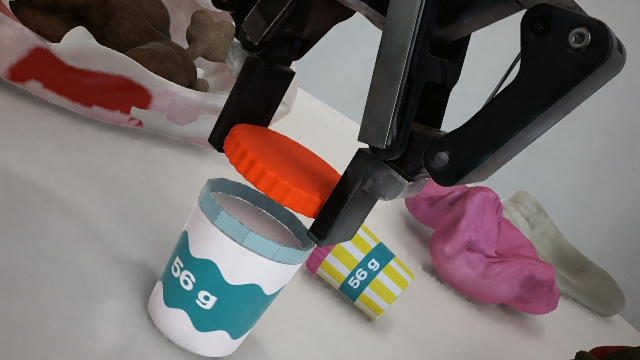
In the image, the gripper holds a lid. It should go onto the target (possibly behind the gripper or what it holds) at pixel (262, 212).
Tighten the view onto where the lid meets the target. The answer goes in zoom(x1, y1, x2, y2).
zoom(190, 80, 400, 290)
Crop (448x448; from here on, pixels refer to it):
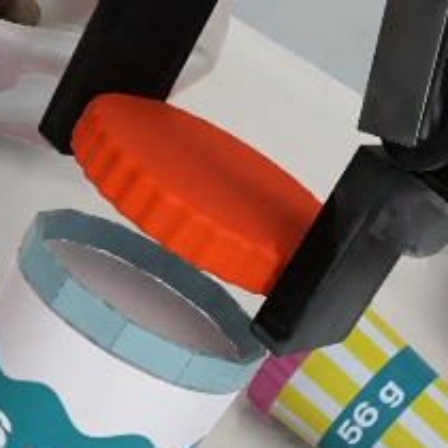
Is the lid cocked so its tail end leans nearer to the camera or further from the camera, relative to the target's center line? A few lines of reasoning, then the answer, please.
Bottom at (203, 212)
10 mm back along its center line: (233, 164)
If it were straight, that would be at (233, 163)
The difference has a component of 0.9 px nearer to the camera
At about 1.19 px/mm, that's 0.9 / 1.19 = 0.8 mm
Its tail end leans asin(0.8 / 10) = 5° that way, so its bottom points further from the camera
So: nearer
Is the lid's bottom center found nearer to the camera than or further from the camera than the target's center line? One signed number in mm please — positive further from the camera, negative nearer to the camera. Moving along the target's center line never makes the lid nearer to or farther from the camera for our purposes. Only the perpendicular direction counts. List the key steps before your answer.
Bottom at (203, 212), target at (153, 282)
Gap along the axis ≈ 14.1 mm
Pushed straight on, it lands at (161, 279)
Its miss has a component of 7.4 px further from the camera
Scale that way ≈ 1.77 px/mm
Offset = 7.4 / 1.77 = 4.2 mm
So: 4.2
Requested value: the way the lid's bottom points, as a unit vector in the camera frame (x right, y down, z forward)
[-0.52, 0.80, 0.28]
